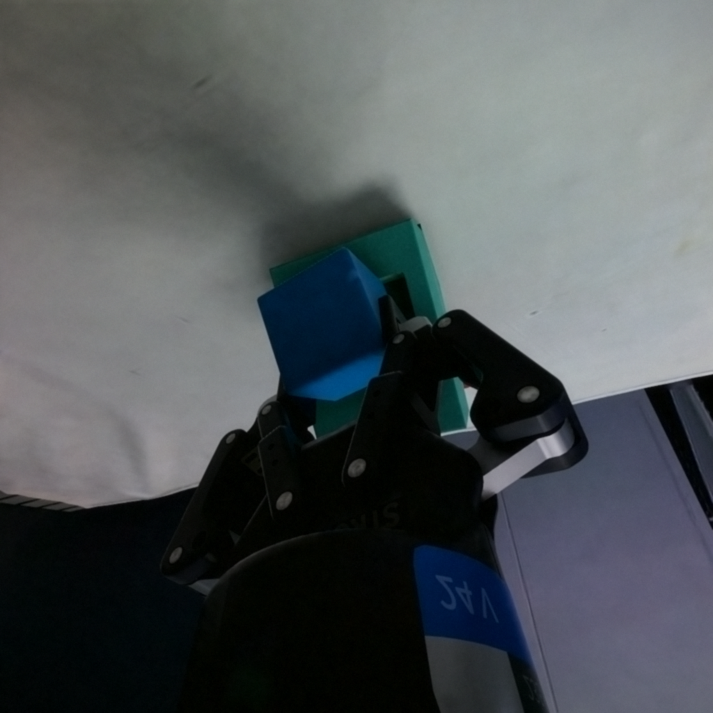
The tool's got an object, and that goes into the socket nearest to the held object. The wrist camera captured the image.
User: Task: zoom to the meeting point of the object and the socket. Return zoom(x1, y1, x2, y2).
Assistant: zoom(230, 160, 500, 430)
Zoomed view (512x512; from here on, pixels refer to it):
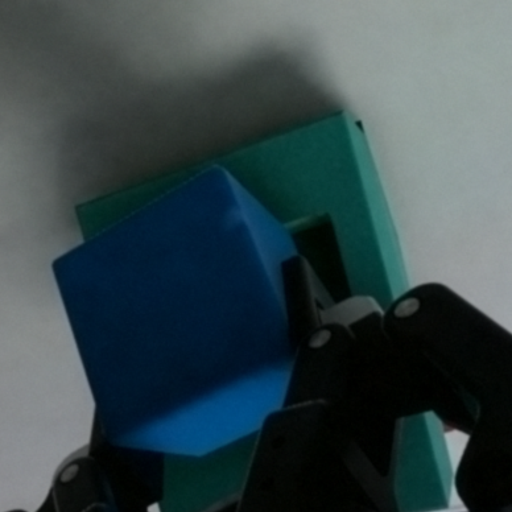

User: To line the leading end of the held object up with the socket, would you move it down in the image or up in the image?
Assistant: up

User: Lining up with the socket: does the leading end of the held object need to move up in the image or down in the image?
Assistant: up

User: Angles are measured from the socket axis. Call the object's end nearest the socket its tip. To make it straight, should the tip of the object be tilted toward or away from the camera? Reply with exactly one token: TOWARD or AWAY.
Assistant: AWAY

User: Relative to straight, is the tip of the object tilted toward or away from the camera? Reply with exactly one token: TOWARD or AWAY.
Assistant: TOWARD

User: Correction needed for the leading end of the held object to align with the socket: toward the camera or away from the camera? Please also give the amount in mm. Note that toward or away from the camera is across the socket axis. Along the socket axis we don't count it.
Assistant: toward, 6.5 mm

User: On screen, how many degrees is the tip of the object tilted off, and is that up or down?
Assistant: 16°, down

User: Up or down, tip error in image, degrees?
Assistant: Down 16°

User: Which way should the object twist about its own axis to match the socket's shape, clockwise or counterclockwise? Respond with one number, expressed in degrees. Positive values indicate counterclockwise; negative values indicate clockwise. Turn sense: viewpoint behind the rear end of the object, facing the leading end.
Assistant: -11

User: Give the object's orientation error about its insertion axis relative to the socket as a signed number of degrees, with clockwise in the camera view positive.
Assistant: -11°

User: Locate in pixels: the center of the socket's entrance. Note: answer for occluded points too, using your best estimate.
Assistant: [268, 320]

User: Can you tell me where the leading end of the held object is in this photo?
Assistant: [243, 343]

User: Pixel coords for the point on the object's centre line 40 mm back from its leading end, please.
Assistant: [180, 312]

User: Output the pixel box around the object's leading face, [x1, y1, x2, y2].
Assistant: [145, 228, 355, 458]

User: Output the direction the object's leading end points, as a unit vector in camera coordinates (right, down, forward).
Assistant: [0.39, 0.15, 0.91]

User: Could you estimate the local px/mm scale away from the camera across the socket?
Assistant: 3.3

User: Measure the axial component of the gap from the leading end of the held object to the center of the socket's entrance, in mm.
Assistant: 8.3 mm

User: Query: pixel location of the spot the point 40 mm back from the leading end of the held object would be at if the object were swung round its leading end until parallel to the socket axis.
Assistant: [195, 357]

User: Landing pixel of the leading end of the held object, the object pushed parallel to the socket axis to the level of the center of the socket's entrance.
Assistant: [252, 341]

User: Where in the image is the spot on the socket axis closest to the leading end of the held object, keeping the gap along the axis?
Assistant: [261, 322]
